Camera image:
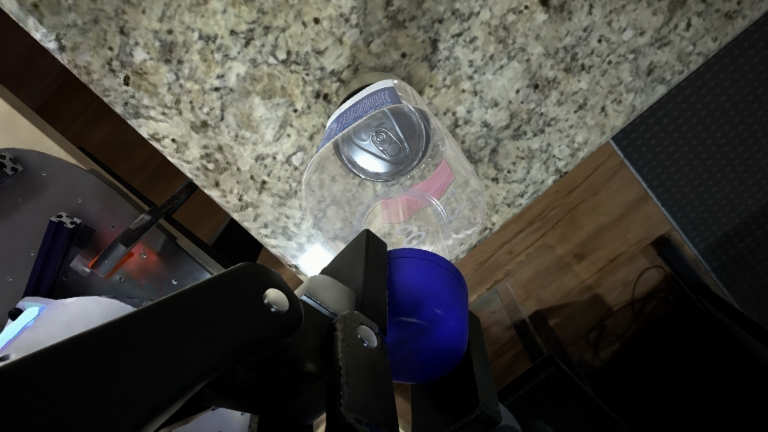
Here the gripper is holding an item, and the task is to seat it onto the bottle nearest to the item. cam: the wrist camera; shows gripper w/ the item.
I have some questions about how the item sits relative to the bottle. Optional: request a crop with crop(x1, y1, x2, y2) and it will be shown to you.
crop(300, 170, 520, 390)
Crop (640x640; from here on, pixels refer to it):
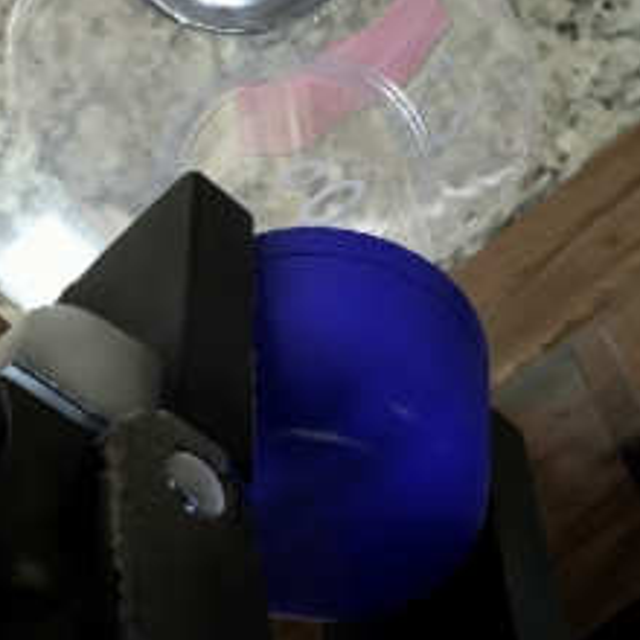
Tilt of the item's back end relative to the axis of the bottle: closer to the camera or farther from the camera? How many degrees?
farther, 11.7°
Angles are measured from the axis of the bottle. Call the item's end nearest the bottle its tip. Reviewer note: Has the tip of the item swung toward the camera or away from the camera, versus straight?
The tip has swung 11.7° toward the camera.
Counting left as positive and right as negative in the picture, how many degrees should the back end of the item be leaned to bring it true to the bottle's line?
-10.4°
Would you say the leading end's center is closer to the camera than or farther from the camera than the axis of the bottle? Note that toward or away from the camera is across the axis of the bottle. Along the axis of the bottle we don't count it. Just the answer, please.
farther
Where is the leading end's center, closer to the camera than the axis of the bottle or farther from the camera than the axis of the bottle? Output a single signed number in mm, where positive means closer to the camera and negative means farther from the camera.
-4.0
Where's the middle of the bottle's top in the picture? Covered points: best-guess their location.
x=306, y=263
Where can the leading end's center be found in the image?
x=321, y=356
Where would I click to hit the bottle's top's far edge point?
x=326, y=374
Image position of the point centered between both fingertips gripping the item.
x=291, y=366
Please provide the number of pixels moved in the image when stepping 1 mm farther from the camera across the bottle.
9.1
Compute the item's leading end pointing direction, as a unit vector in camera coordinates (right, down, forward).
[0.11, -0.54, 0.83]
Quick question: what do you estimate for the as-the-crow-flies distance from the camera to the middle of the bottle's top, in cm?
14.5 cm
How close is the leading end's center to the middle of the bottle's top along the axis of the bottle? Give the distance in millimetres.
11.9 mm
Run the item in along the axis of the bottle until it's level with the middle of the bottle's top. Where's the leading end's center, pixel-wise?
x=311, y=299
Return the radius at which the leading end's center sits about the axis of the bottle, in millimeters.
4.0 mm
